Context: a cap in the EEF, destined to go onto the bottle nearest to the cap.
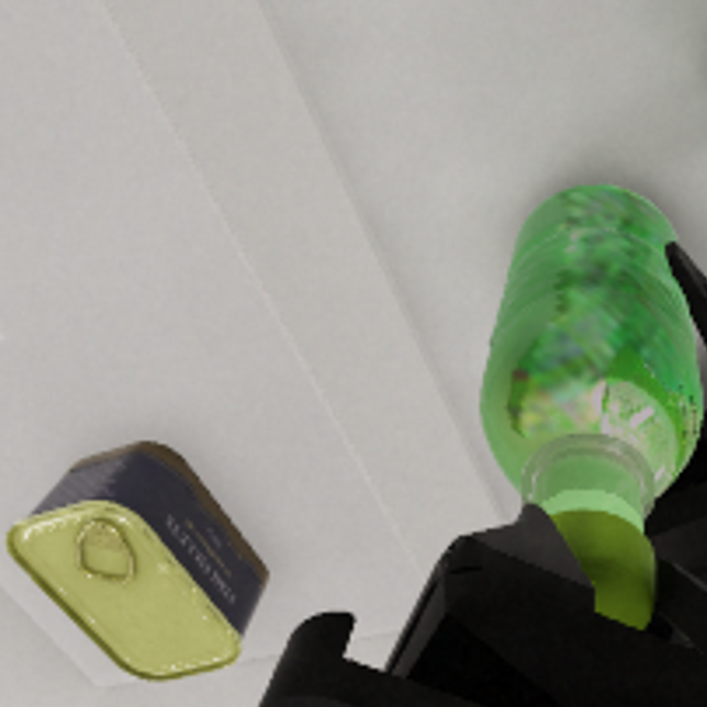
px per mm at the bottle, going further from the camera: 3.4
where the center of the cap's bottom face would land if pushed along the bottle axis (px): (587, 540)
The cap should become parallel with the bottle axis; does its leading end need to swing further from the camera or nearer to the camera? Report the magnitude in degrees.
0°
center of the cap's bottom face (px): (586, 562)
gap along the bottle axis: 7.2 mm
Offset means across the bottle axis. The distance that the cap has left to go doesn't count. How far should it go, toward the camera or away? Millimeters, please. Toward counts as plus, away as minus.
+2.0 mm
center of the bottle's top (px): (586, 533)
